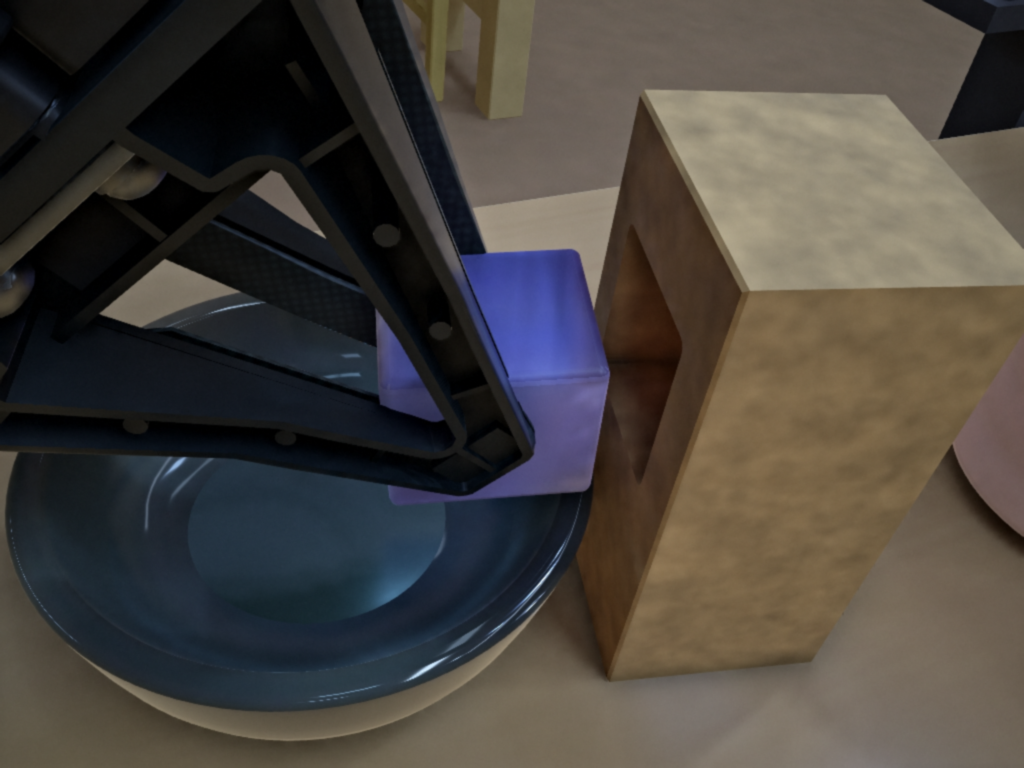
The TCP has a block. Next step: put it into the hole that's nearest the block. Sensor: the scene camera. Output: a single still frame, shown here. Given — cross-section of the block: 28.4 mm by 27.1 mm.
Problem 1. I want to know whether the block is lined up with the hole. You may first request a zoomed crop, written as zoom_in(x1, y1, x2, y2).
zoom_in(270, 110, 800, 640)
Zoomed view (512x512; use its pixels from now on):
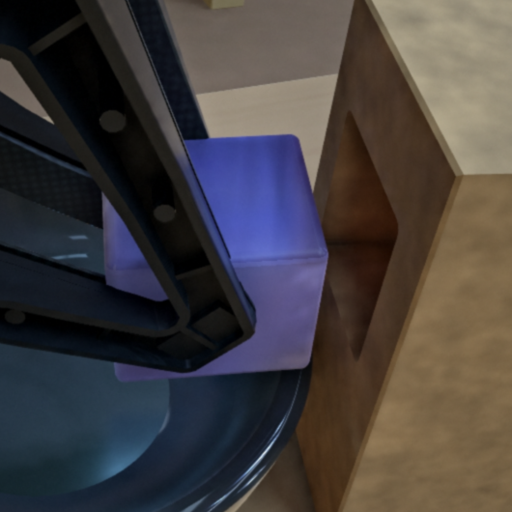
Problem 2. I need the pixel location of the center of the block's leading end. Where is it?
x=304, y=252
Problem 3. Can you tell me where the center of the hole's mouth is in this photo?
x=352, y=236
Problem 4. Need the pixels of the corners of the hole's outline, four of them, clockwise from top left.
x=348, y=105, x=400, y=227, x=356, y=366, x=317, y=243
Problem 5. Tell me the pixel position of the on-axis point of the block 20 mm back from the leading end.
x=181, y=259
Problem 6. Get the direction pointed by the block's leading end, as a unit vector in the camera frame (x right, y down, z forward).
[0.99, -0.06, 0.11]
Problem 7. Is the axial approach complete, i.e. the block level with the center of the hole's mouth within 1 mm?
no
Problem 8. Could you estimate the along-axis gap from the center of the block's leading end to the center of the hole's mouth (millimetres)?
6.4
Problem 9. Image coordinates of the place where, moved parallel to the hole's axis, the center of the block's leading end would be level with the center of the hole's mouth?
x=343, y=250
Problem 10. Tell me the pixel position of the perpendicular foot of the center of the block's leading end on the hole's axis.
x=313, y=237
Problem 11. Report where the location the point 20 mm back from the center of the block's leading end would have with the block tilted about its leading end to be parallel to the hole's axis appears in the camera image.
x=182, y=256
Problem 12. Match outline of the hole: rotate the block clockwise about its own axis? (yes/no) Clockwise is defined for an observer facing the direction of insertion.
no
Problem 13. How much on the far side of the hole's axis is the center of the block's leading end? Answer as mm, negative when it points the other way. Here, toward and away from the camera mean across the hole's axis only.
5.3
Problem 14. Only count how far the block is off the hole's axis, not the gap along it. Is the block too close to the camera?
No.
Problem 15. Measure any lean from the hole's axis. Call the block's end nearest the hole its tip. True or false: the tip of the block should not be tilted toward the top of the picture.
True
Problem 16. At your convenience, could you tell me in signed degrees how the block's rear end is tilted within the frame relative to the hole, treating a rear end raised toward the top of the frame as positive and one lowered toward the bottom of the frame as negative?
-2°
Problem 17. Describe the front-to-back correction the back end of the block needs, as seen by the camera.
Leaning toward the camera
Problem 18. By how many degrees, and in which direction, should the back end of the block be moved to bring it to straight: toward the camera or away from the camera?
4°, toward the camera
